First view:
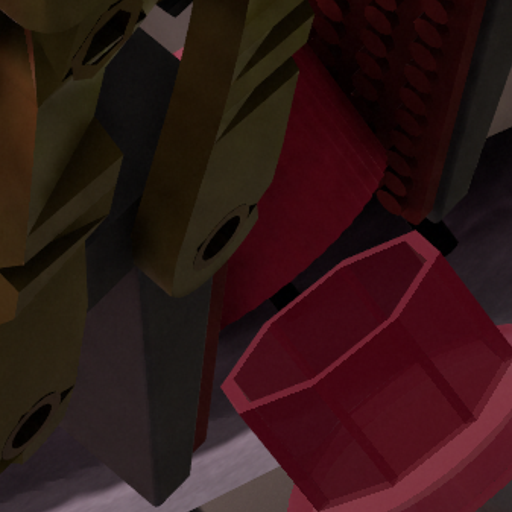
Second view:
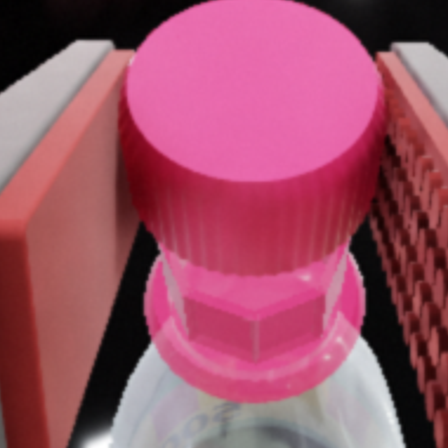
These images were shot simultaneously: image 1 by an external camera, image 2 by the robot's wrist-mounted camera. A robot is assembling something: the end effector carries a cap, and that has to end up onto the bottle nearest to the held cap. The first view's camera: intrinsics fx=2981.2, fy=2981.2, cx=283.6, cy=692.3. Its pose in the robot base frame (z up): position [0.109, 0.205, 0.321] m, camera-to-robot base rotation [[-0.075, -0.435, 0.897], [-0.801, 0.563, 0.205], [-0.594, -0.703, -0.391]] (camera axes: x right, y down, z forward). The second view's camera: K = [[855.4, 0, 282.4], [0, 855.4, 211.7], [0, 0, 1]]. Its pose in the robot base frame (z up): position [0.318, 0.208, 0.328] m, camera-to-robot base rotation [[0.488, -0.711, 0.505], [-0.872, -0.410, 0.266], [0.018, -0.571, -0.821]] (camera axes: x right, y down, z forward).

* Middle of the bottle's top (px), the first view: (328, 320)
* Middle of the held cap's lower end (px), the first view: (252, 249)
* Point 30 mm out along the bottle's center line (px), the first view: (127, 64)
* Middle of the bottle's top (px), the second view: (254, 234)
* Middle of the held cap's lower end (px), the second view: (252, 170)
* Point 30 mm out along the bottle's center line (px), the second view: (251, 71)
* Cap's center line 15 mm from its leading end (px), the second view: (252, 87)
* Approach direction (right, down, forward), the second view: [-0.02, 0.57, 0.82]
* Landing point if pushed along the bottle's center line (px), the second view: (253, 211)
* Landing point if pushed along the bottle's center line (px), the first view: (308, 321)
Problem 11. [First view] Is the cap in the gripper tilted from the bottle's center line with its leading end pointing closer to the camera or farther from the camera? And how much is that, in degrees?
0 deg
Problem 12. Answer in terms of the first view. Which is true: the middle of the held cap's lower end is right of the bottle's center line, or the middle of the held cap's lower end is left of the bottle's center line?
Left
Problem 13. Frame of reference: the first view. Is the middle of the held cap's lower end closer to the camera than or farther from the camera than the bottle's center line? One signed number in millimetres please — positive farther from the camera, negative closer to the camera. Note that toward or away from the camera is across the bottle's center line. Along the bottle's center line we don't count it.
3
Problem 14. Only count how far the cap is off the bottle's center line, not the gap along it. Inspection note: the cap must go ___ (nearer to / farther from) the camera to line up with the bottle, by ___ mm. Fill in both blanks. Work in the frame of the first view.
Nearer to, 3 mm
